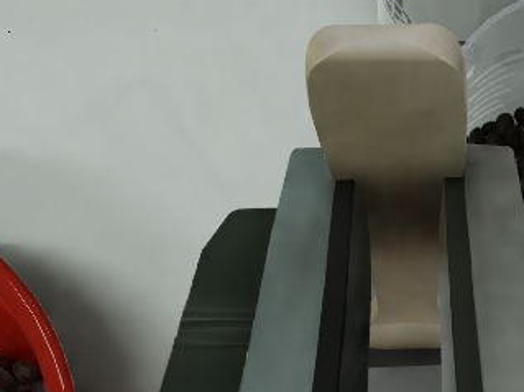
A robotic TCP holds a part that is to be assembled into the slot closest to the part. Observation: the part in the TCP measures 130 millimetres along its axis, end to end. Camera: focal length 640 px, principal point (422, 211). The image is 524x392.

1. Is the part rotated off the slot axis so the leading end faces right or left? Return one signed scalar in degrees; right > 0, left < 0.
-2

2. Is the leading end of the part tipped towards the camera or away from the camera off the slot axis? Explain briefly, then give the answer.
If it were straight, the part would be seen about 23° from end-on
It's seen about 8° from end-on
Its back end leans 23 - 8 = 15° towards the camera, so its leading end points away from the camera
So: away
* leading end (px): (411, 343)
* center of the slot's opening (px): (411, 348)
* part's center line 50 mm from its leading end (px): (407, 303)
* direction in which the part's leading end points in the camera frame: [0.00, 0.34, 0.94]
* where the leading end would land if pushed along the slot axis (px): (413, 348)
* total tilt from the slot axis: 15°
